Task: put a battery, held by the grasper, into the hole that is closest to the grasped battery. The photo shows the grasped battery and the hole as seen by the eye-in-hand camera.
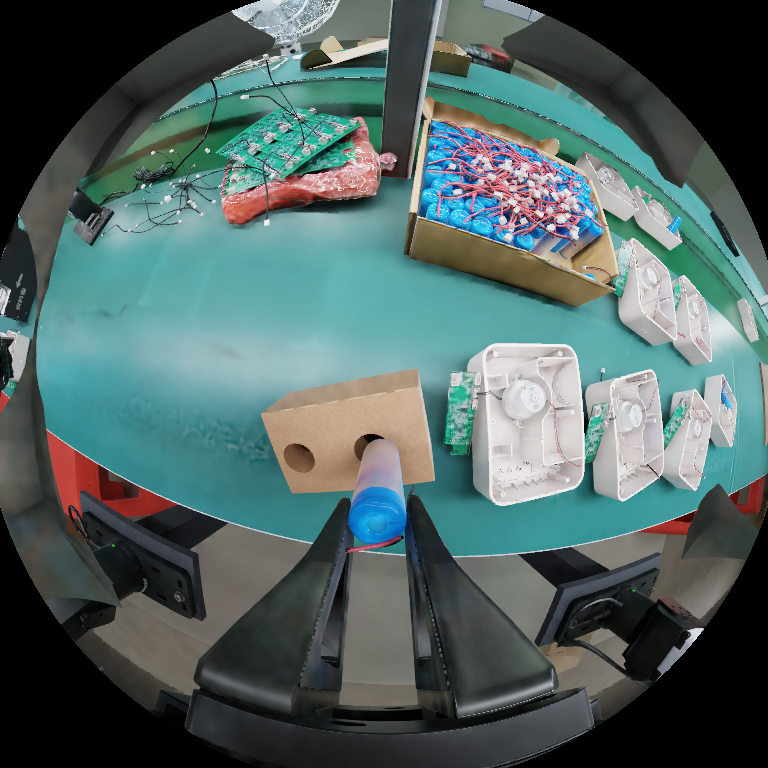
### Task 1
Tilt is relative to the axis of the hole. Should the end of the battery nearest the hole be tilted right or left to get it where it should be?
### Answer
right
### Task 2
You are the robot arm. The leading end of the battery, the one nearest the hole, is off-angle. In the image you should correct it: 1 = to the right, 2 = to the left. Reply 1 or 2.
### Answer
1
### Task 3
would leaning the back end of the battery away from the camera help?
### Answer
yes
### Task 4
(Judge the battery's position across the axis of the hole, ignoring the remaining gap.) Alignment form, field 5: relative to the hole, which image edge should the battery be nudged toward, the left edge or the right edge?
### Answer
Left edge
